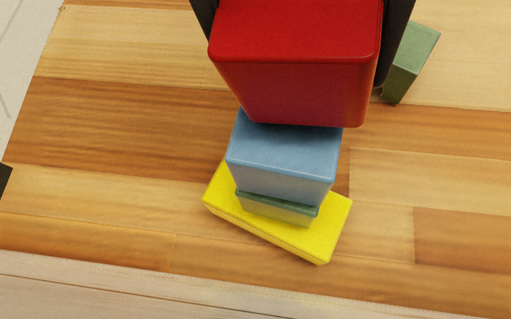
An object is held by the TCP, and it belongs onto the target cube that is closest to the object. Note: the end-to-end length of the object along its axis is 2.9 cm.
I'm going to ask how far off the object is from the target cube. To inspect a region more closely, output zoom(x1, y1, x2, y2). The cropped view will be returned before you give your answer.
zoom(170, 0, 430, 260)
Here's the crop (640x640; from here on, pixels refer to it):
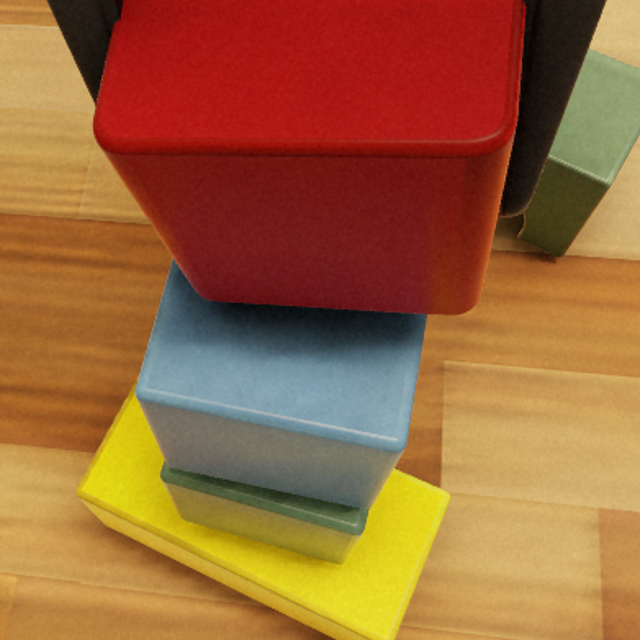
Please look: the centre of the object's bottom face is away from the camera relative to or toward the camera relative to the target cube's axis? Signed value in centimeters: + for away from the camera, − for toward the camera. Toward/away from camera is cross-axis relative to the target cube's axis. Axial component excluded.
1.13
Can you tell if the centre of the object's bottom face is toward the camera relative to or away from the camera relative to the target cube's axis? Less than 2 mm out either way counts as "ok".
away
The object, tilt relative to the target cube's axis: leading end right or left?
right
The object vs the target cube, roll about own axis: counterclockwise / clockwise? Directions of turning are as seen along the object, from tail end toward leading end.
counterclockwise
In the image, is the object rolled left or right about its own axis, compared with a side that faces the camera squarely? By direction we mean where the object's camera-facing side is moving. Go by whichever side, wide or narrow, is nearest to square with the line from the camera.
left
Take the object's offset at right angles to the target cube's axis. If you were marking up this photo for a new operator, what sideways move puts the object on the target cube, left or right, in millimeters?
Left, 4.0 mm
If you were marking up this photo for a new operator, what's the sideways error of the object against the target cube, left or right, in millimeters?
Right, 4.0 mm
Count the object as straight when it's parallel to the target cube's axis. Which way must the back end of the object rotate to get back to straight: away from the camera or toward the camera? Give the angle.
Away from the camera, 6°
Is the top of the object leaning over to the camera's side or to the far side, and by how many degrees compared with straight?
To the camera's side, 6 degrees.
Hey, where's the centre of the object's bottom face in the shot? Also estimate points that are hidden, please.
[344, 181]
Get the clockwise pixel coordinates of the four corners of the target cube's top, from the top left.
[194, 168], [446, 206], [409, 451], [131, 396]
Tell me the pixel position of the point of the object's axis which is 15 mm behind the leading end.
[330, 93]
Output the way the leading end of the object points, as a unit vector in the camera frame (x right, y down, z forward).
[0.24, 0.27, 0.93]
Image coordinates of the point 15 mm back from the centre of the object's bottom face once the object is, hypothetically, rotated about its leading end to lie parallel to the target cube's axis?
[359, 79]
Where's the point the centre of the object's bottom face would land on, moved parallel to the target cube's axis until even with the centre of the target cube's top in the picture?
[339, 212]
